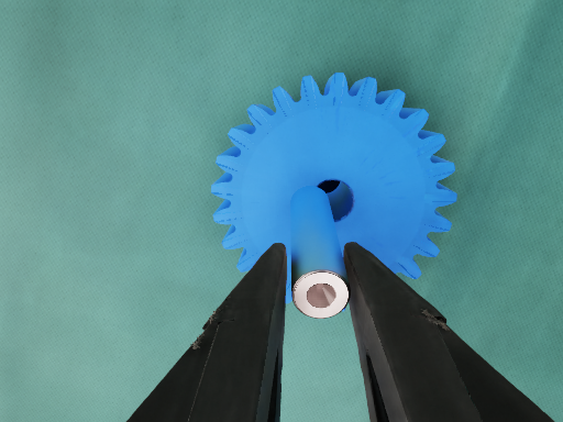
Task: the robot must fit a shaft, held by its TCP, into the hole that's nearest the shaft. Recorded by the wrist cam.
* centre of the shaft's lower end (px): [309, 203]
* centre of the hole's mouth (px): [332, 200]
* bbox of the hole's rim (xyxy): [311, 180, 353, 220]
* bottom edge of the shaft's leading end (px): [309, 221]
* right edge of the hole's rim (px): [353, 200]
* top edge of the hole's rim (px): [333, 180]
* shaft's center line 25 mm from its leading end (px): [314, 239]
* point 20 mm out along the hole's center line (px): [337, 216]

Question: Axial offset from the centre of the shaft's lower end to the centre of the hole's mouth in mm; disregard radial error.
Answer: Hard to tell from nearly end-on: probably 1 to 16 mm. A look from the side would settle it.
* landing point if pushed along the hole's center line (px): [309, 197]
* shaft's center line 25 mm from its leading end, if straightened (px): [311, 225]
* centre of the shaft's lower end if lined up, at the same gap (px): [334, 207]

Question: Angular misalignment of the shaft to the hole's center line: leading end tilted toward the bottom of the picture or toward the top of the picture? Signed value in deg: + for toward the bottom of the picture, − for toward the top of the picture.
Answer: -9

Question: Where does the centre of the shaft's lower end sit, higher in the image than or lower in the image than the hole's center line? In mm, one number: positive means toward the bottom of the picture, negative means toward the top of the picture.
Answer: -1.2

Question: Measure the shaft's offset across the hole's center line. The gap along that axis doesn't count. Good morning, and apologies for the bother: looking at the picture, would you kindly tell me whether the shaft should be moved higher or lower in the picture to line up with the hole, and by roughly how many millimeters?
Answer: Lower, by 1.2 mm

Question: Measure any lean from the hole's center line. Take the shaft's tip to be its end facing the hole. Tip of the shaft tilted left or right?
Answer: Left

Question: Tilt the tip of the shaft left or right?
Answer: Right
